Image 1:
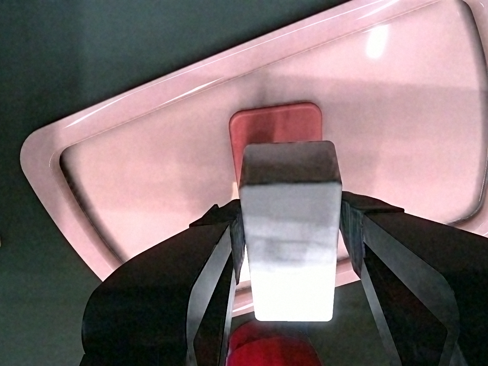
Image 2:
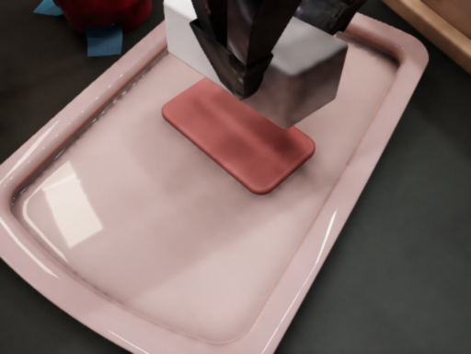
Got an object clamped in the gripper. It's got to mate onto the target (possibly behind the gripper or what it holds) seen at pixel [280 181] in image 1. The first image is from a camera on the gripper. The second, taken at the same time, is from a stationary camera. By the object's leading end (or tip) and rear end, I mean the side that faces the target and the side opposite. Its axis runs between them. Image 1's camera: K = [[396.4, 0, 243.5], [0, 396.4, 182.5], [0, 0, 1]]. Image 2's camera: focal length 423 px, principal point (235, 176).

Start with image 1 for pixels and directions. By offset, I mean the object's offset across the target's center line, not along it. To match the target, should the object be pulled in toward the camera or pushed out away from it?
Pushed out
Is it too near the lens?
Yes
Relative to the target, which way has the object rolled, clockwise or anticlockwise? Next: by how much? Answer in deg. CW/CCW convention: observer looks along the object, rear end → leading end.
Clockwise, 1.4°
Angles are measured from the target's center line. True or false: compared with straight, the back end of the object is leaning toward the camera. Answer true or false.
false
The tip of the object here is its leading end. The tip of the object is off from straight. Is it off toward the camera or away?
toward
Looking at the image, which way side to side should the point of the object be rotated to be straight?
Left
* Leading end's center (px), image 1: (290, 215)
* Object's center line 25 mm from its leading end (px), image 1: (292, 263)
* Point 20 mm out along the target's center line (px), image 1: (286, 205)
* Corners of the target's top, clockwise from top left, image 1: (225, 114), (323, 101), (324, 235), (245, 245)
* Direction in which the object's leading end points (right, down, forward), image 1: [0.07, -0.62, 0.78]
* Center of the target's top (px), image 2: (235, 125)
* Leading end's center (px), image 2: (246, 76)
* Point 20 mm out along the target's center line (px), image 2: (234, 96)
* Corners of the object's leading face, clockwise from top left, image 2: (167, 54), (218, 33), (335, 100), (284, 133)
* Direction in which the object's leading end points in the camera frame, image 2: [-0.02, 0.68, 0.73]
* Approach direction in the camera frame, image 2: [0.02, 0.57, 0.82]
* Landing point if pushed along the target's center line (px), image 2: (246, 133)
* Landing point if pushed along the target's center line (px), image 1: (278, 168)
